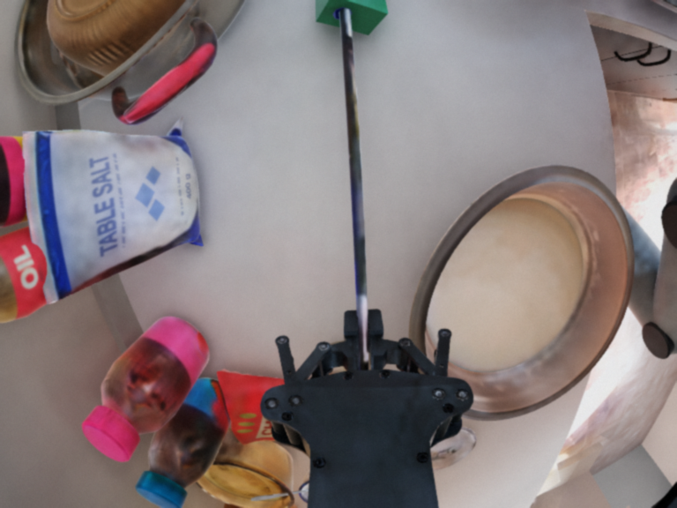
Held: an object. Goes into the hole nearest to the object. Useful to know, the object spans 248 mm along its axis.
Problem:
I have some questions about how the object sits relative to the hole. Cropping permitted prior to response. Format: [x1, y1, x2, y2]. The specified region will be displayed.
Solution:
[280, 0, 380, 100]
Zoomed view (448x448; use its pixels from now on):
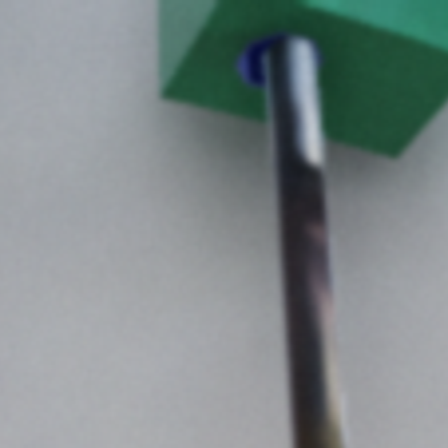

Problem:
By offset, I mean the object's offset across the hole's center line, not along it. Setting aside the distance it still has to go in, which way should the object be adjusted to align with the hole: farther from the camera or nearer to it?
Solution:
Farther

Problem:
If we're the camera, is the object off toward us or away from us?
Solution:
toward us

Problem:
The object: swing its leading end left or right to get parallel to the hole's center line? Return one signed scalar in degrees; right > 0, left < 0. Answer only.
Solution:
-1
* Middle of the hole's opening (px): [279, 62]
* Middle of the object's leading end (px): [288, 50]
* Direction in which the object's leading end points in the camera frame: [-0.04, -1.00, 0.00]
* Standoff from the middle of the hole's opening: 1.2 mm
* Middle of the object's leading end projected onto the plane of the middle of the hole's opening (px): [288, 46]
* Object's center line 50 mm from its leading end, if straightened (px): [310, 274]
